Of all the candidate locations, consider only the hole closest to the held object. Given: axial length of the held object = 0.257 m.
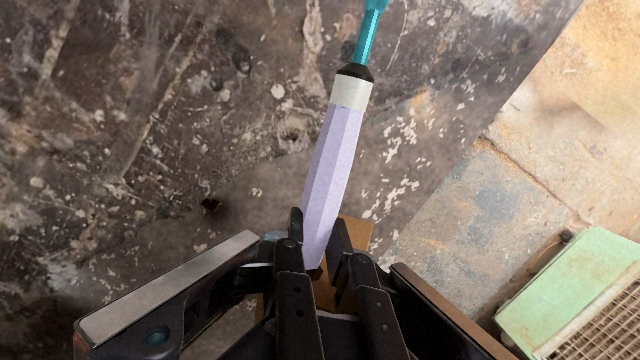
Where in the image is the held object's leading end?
(305, 259)
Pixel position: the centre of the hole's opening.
(303, 269)
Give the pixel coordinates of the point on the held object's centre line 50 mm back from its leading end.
(325, 187)
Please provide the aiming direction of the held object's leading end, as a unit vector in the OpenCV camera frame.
[-0.24, 0.92, 0.29]
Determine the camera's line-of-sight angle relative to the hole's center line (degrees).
54°
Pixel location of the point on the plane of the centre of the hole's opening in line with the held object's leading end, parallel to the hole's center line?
(304, 265)
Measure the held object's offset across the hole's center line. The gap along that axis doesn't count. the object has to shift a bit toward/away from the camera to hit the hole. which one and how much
toward, 3.7 mm
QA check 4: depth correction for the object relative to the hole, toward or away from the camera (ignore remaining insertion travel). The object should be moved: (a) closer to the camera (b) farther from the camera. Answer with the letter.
a
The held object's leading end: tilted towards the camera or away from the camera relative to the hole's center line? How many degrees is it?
0°
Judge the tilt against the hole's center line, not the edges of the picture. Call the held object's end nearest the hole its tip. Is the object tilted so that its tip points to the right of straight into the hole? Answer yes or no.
no
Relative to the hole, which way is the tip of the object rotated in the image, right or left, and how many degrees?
Left, 5 degrees
